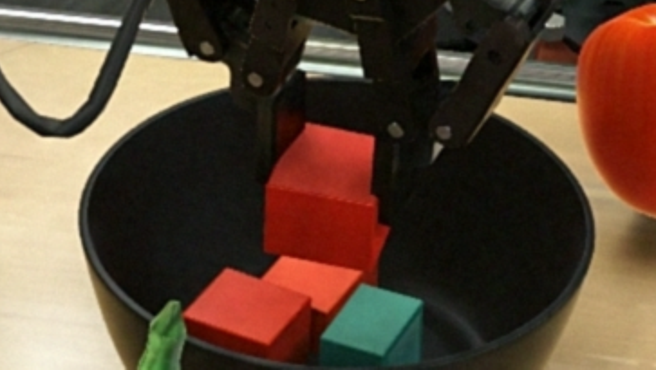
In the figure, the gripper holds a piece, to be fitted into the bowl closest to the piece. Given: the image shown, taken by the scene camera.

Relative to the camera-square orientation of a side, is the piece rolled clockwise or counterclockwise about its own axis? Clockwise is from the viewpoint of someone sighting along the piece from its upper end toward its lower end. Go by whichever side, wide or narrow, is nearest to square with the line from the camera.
Clockwise
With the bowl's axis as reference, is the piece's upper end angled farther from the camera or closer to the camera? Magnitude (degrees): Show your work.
Lower end at (331, 230)
20 mm back along its center line: (333, 182)
If it were straight, that would be at (333, 180)
The difference has a component of 1.7 px closer to the camera
At about 1.74 px/mm, that's 1.7 / 1.74 = 1.0 mm
Its upper end leans asin(1.0 / 20) = 3° that way, so its lower end points farther from the camera
Answer: 3 degrees closer
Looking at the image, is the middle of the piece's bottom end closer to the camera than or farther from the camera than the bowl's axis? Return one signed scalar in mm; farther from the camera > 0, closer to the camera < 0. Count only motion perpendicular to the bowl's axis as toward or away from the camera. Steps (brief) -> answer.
Lower end at (331, 230), bowl at (337, 218)
Gap along the axis ≈ 1.3 mm
Pushed straight in, it lands at (331, 233)
Its miss has a component of 15.4 px closer to the camera
Scale that way ≈ 1.75 px/mm
Offset = 15.4 / 1.75 = 8.8 mm
Answer: -8.8
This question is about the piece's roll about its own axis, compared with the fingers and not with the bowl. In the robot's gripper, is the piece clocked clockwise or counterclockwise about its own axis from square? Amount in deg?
12 degrees counterclockwise
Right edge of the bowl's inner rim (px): (586, 230)
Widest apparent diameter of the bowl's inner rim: 498 px
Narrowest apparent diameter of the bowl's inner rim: 285 px
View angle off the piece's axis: 52 degrees
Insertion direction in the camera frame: [-0.05, 0.84, 0.54]
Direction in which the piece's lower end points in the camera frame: [-0.05, 0.81, 0.58]
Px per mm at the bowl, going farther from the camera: 1.7
